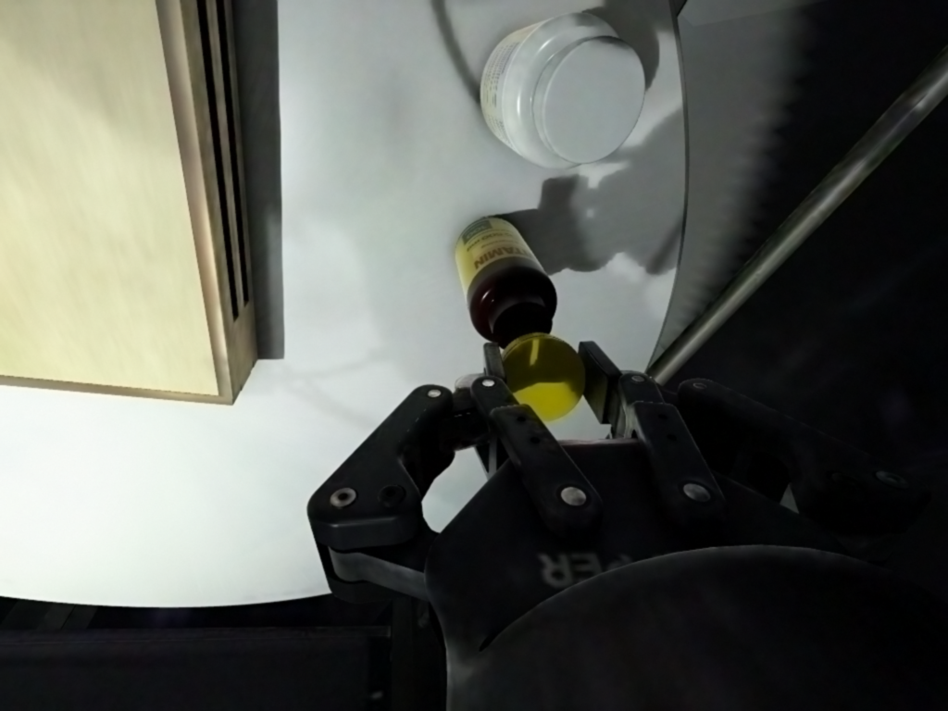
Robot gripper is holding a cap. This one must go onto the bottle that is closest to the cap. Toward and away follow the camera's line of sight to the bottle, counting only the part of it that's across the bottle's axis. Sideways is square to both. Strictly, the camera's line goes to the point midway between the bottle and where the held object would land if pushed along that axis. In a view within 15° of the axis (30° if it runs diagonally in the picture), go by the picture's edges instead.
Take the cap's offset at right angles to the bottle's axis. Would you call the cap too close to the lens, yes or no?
No
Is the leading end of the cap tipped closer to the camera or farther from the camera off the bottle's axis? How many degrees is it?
28 deg farther
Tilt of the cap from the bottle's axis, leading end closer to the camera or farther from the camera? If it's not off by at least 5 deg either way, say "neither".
farther
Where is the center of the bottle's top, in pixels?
[522, 328]
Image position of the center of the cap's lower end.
[536, 373]
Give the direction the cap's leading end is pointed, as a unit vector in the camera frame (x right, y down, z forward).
[-0.02, -0.19, 0.98]
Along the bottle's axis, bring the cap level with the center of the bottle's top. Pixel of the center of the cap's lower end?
[523, 341]
